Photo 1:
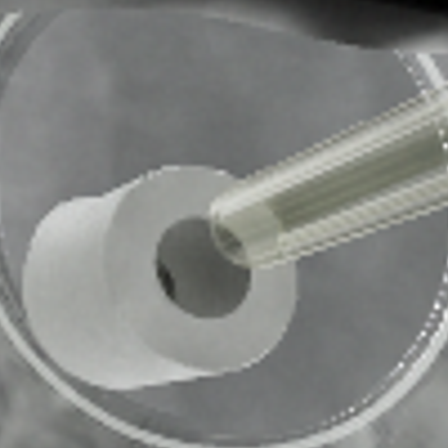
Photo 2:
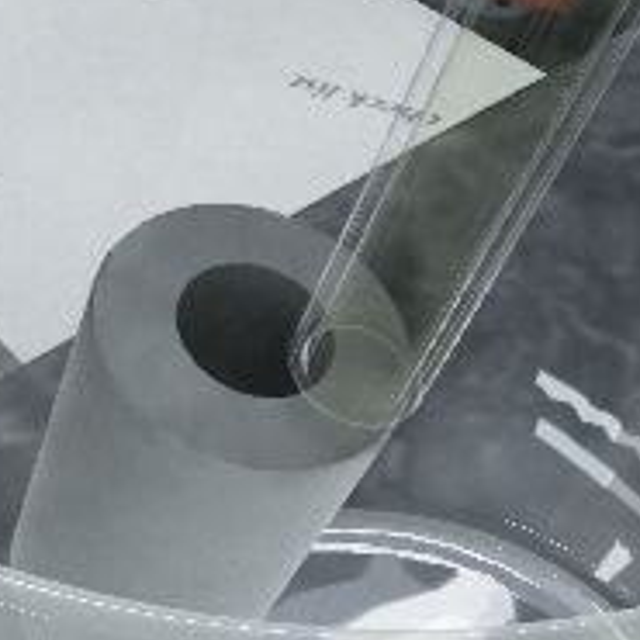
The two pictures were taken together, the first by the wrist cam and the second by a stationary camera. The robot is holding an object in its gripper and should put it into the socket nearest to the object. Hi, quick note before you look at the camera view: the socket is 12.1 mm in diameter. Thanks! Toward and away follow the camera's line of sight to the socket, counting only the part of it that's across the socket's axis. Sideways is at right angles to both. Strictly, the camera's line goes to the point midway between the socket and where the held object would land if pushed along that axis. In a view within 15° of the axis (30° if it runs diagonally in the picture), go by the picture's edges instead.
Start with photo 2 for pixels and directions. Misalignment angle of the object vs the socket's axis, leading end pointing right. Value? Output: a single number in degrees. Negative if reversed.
1.9
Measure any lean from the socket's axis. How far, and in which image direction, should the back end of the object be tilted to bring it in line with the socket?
1.9° to the right
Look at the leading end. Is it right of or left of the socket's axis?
Right
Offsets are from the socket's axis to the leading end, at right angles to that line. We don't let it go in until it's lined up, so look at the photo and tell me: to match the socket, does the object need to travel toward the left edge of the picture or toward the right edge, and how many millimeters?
Toward the left edge, 8 mm
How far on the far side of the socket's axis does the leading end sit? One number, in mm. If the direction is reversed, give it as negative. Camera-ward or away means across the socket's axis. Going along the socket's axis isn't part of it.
0
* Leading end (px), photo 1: x=248, y=226
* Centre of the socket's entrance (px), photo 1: x=203, y=267
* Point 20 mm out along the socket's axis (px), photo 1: x=264, y=247
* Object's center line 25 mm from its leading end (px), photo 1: x=322, y=196
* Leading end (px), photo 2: x=355, y=370
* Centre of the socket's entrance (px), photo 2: x=256, y=328
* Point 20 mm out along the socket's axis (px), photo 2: x=348, y=138
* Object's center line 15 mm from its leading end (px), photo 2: x=429, y=231
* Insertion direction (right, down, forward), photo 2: [-0.27, 0.57, 0.78]
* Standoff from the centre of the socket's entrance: 1 mm
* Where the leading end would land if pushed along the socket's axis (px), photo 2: x=350, y=379
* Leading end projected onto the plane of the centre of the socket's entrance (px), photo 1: x=245, y=227
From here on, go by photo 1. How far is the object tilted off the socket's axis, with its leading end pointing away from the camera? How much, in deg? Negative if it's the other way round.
2.2
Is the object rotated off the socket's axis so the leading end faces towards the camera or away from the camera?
Away
